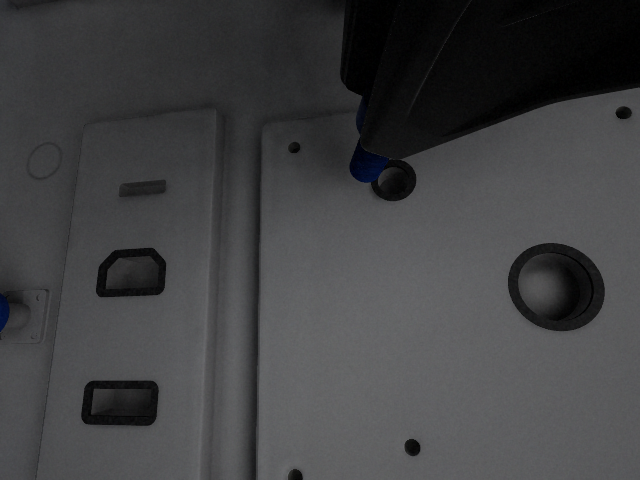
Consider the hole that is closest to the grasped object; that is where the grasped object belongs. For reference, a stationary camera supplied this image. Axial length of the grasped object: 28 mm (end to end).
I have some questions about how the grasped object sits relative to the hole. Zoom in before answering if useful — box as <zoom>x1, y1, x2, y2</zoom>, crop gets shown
<zoom>280, 90, 430, 240</zoom>
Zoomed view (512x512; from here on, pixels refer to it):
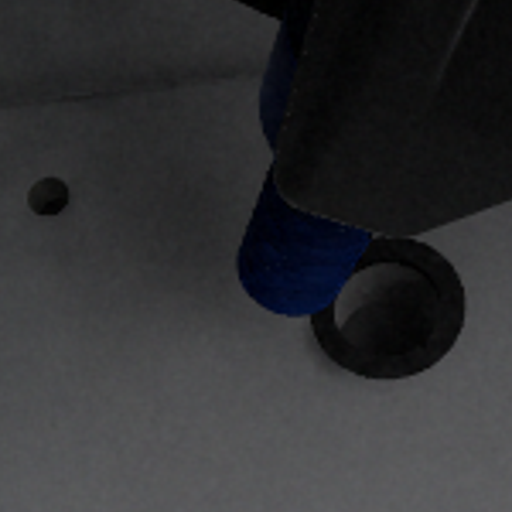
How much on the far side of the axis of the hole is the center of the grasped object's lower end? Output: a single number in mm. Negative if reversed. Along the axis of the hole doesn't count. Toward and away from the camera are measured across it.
-1.5
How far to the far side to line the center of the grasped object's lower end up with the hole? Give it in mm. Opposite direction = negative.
1.5
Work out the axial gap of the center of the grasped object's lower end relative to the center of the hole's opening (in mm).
12.9 mm
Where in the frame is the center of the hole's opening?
(387, 306)
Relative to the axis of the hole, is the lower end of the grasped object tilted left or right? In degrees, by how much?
left, 16.4°
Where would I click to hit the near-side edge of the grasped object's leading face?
(293, 321)
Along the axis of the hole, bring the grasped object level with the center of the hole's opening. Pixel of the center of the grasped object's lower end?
(299, 332)
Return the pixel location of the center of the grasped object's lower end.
(289, 270)
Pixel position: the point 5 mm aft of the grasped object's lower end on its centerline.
(304, 238)
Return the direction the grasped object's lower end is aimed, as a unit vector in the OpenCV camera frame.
[-0.10, 0.28, 0.95]
